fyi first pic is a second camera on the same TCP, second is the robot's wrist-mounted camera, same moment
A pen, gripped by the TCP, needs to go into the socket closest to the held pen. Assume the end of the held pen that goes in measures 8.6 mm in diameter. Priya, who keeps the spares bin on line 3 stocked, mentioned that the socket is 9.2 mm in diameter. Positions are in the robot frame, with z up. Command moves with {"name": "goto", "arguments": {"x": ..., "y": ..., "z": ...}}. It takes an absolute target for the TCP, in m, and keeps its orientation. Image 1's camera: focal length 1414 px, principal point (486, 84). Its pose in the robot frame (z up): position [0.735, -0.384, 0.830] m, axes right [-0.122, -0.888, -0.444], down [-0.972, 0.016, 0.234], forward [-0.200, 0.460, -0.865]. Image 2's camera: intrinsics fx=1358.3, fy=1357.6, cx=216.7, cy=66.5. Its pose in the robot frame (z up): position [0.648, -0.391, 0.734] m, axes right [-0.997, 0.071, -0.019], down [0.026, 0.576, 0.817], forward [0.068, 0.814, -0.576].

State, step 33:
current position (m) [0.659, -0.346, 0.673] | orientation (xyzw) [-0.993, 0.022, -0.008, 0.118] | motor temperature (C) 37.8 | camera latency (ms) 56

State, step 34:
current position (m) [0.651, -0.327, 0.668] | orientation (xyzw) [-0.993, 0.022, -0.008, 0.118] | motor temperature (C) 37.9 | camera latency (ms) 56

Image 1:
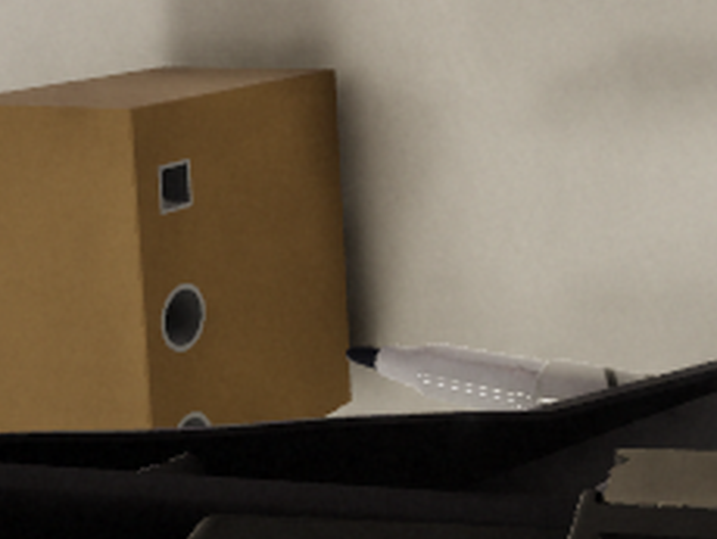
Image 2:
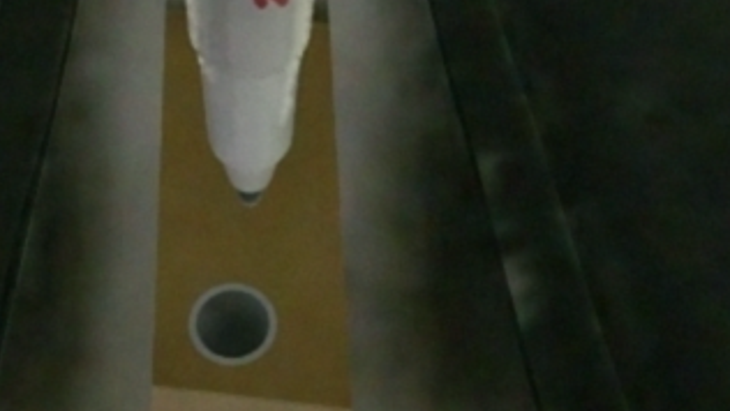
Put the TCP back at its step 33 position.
{"name": "goto", "arguments": {"x": 0.659, "y": -0.346, "z": 0.673}}
